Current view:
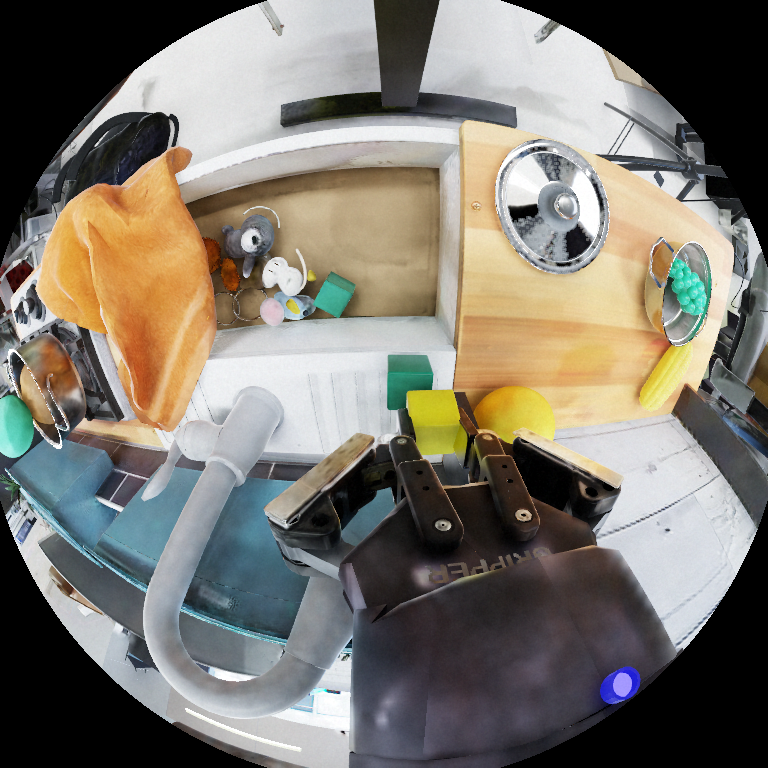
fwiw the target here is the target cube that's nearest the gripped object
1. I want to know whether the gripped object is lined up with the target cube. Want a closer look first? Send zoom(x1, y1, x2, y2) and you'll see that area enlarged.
zoom(340, 350, 500, 510)
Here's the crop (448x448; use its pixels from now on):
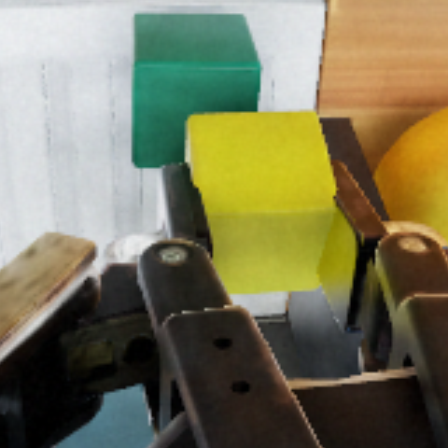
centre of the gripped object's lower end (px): (247,155)
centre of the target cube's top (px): (196,121)
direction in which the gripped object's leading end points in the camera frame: [-0.01, -0.67, 0.75]
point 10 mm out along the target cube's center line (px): (199,146)
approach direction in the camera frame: [0.01, -0.52, 0.85]
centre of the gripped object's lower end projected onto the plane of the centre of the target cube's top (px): (244,143)
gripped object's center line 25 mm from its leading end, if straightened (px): (262,226)

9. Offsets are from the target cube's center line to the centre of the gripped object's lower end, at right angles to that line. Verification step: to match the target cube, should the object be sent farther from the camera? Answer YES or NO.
NO

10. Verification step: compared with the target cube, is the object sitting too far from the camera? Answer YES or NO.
YES

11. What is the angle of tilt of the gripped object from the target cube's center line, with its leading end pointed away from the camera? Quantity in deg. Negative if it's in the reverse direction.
-10

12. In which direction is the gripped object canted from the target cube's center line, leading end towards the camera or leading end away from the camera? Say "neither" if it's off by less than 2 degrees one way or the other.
towards

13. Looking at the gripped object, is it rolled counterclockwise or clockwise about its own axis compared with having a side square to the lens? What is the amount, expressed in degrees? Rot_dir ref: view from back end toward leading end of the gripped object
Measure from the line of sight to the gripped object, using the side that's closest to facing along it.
clockwise, 11 degrees
